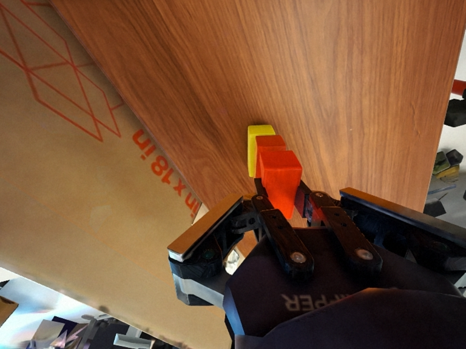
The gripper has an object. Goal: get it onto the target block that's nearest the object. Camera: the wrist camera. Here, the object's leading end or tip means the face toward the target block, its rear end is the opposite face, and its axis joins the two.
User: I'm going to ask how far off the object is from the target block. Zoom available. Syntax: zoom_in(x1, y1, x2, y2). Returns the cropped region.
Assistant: zoom_in(230, 120, 340, 230)
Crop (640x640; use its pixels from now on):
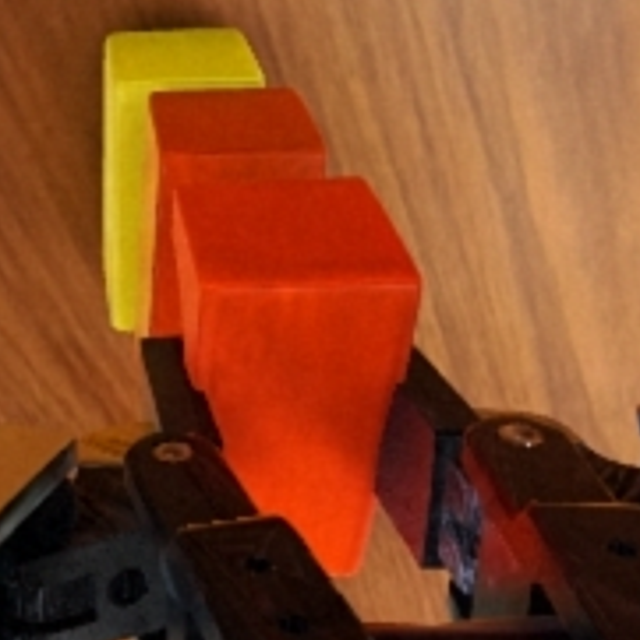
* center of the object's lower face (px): (252, 330)
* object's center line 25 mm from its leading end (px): (282, 430)
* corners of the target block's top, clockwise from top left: (156, 151), (332, 147), (289, 419), (143, 421)
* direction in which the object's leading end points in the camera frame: [0.00, -0.59, 0.81]
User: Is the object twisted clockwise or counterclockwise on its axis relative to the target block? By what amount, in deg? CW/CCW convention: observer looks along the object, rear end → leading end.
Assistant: counterclockwise, 1°
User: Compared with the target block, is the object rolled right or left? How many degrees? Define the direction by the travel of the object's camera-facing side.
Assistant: left, 1°
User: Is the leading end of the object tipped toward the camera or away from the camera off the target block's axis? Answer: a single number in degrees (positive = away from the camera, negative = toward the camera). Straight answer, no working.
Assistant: -1
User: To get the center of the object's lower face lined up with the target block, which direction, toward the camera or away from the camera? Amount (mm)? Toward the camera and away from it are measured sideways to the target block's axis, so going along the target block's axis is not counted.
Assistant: away, 3.4 mm
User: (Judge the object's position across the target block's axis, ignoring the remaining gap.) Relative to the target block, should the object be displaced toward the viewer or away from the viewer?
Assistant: Away from the viewer
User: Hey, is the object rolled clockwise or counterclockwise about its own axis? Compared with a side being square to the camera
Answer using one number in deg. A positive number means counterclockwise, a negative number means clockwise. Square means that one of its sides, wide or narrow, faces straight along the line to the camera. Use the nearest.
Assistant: -17
